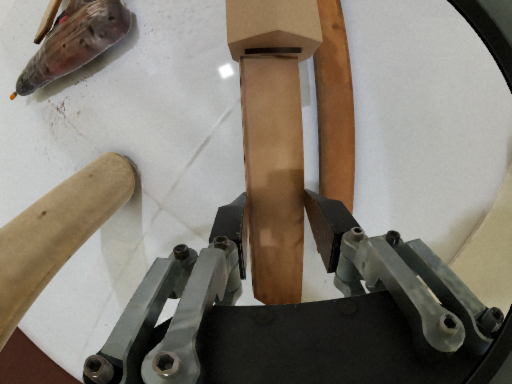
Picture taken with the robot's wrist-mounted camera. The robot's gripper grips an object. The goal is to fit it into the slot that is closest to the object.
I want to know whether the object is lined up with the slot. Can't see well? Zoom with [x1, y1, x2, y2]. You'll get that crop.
[120, 20, 410, 310]
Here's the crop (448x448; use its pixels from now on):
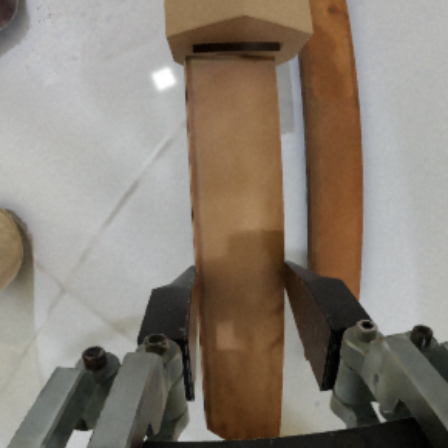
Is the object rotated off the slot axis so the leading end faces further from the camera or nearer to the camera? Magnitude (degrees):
further, 3°
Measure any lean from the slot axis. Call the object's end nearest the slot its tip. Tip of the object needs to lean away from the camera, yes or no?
No
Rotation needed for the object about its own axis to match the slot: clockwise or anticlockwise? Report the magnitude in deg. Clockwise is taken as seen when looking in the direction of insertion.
anticlockwise, 9°
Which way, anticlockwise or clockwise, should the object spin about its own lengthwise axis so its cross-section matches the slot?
anticlockwise
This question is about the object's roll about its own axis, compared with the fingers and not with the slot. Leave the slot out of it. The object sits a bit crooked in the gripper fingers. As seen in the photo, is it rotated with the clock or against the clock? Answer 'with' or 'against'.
with
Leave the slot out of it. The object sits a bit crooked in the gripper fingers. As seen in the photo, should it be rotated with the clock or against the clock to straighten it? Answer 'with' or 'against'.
against
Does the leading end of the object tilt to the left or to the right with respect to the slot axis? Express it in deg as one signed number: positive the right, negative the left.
0
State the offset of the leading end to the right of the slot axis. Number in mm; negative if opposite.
-4
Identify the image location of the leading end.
x=229, y=57
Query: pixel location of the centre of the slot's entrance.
x=237, y=46
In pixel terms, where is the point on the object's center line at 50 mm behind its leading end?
x=236, y=183
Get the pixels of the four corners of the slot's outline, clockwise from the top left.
x=191, y=44, x=284, y=42, x=279, y=51, x=192, y=53
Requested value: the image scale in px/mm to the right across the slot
2.6
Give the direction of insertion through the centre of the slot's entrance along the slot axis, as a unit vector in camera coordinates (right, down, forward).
[-0.06, -0.96, -0.26]
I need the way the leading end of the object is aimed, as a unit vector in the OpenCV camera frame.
[-0.05, -0.98, -0.21]
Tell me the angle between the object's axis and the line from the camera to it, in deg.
68°
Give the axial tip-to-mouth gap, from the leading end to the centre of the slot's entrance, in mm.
5 mm
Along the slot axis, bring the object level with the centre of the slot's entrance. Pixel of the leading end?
x=228, y=46
